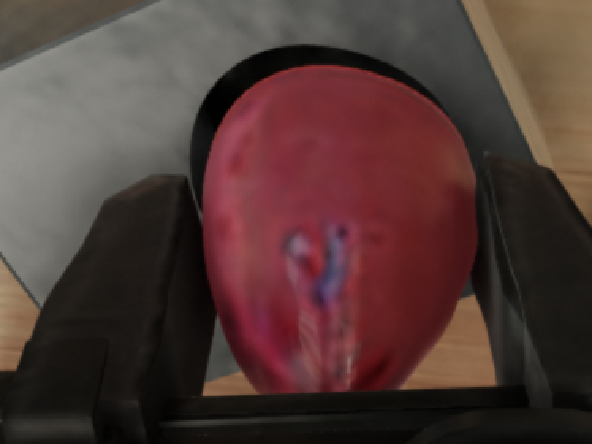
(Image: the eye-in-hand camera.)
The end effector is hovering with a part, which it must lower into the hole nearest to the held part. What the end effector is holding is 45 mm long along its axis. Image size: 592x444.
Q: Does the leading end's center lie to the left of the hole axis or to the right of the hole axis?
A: right
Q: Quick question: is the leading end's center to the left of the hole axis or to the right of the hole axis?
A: right
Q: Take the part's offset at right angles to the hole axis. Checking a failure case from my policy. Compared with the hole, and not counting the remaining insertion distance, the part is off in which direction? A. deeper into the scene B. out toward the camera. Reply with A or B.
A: A
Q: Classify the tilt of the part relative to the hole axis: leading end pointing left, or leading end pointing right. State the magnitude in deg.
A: 1 deg right
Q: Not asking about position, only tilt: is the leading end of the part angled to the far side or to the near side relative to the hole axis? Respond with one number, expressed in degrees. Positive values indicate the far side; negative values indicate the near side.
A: 4
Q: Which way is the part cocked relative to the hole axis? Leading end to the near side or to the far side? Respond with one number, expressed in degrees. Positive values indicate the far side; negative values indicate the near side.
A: 4
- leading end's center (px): (330, 188)
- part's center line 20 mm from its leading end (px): (331, 264)
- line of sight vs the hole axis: 35 deg
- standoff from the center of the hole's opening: 2.7 mm
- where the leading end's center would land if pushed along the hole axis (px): (330, 178)
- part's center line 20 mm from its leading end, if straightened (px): (332, 273)
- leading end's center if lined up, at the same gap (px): (317, 176)
